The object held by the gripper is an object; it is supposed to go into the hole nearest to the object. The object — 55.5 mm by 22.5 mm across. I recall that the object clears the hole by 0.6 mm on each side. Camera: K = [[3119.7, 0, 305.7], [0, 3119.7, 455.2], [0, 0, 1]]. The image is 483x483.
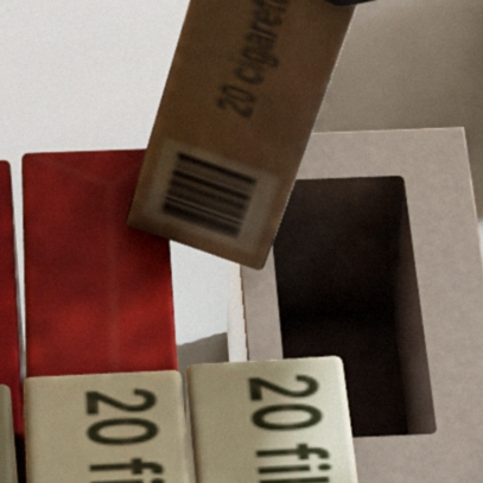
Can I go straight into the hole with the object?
Not yet. Swing the object's top 12 degrees left and 3 degrees farther from the camera, pivoting on its bottom. Roll it 18 degrees counterclockwise, as seen from its top. Shift the object 19 mm right and 8 mm closer to the camera. Then slide it straight in.

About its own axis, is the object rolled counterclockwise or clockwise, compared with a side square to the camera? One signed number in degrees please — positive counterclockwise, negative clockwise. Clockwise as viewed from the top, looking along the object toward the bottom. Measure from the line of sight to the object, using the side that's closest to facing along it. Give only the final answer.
-1
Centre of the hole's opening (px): [349, 303]
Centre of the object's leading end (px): [238, 124]
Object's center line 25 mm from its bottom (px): [272, 19]
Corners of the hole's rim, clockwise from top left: [266, 180], [403, 175], [437, 433], [290, 440]
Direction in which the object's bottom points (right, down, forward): [-0.23, 0.56, 0.80]
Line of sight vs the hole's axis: 41 degrees
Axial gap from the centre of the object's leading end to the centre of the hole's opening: 33 mm
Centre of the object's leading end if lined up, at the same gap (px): [356, 165]
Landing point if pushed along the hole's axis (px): [236, 263]
